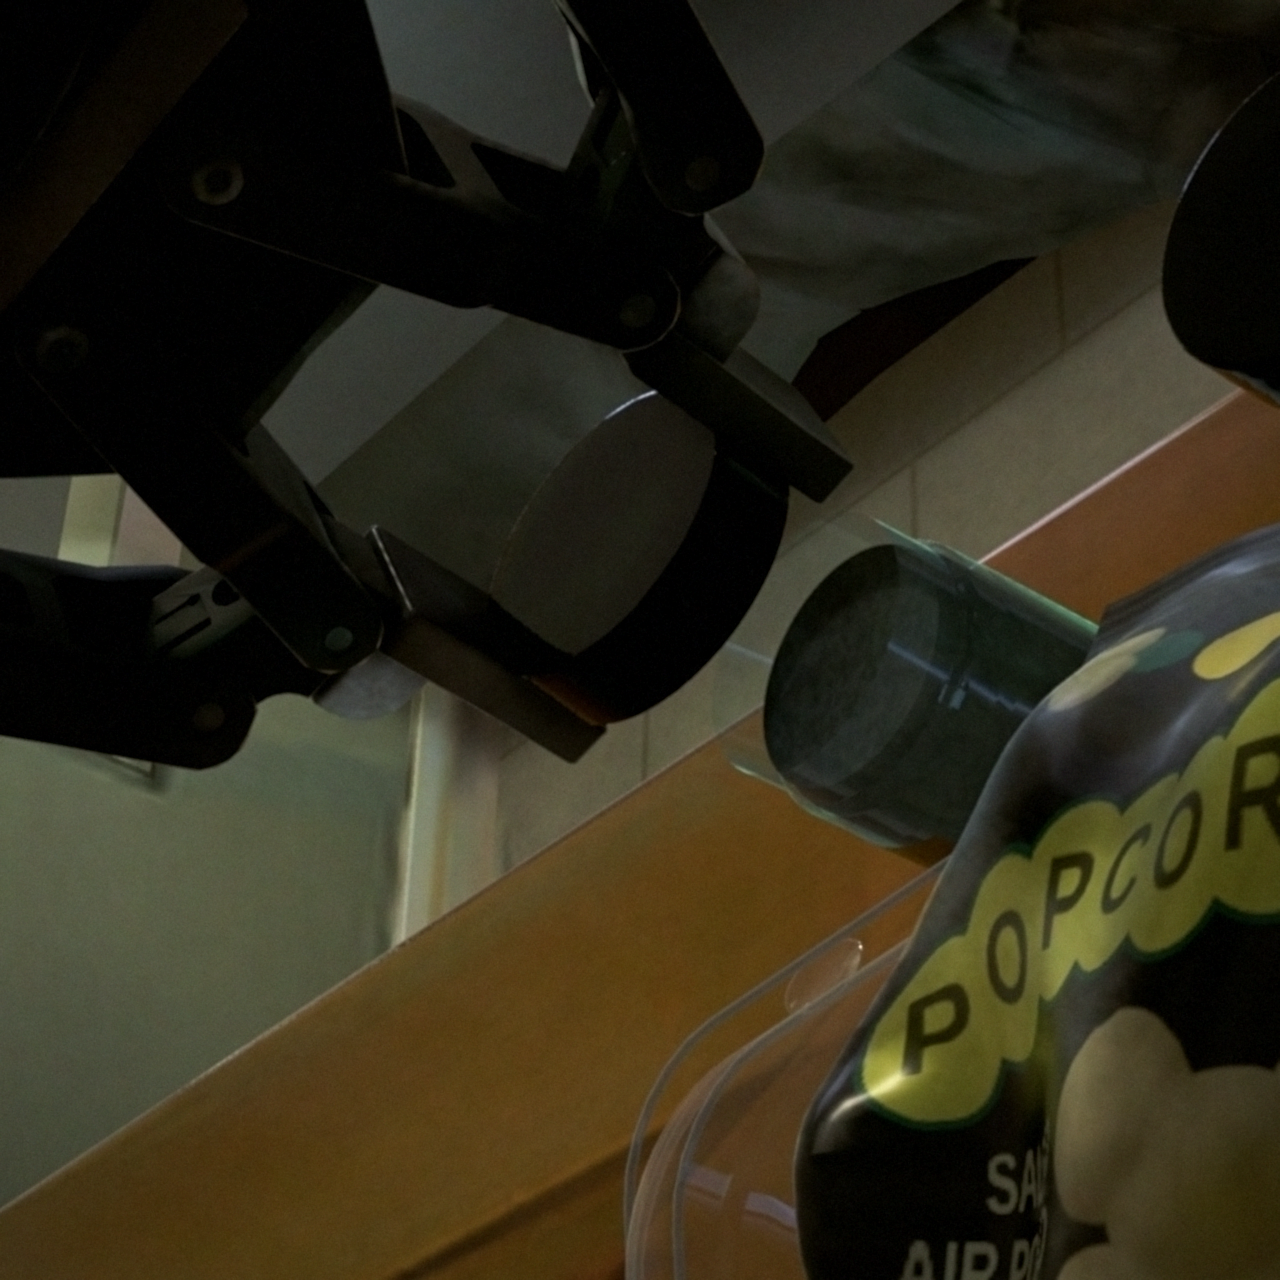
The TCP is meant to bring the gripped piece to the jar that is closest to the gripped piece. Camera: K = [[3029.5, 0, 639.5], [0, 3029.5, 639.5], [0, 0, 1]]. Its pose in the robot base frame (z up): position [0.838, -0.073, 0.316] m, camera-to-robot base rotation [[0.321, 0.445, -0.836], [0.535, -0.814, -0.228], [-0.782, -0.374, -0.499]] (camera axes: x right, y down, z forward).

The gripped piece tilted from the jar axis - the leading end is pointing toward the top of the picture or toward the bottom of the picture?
down
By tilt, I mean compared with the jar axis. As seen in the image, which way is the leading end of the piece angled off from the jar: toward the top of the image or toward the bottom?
bottom
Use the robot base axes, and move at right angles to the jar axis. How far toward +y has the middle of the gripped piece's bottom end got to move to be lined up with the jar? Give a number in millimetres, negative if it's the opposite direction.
-0.7
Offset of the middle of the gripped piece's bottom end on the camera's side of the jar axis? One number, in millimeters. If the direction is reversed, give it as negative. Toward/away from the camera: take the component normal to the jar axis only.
+4.5
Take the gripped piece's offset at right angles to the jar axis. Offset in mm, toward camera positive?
4.5 mm
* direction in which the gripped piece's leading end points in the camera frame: [0.72, 0.50, 0.48]
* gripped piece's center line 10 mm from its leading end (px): [614, 540]
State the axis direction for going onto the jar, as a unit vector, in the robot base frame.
[0.00, 0.00, -1.00]
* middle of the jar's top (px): [848, 664]
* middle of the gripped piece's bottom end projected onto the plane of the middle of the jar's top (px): [863, 675]
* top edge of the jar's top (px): [907, 545]
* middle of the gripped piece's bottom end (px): [669, 579]
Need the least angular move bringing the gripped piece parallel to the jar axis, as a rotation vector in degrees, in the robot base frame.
[8, 3, 0]
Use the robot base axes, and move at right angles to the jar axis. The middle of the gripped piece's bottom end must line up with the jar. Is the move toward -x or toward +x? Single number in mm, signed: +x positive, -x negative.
-4.4
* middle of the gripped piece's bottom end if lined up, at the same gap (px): [655, 569]
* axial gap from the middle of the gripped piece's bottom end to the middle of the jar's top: 34.4 mm
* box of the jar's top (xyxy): [762, 543, 939, 788]
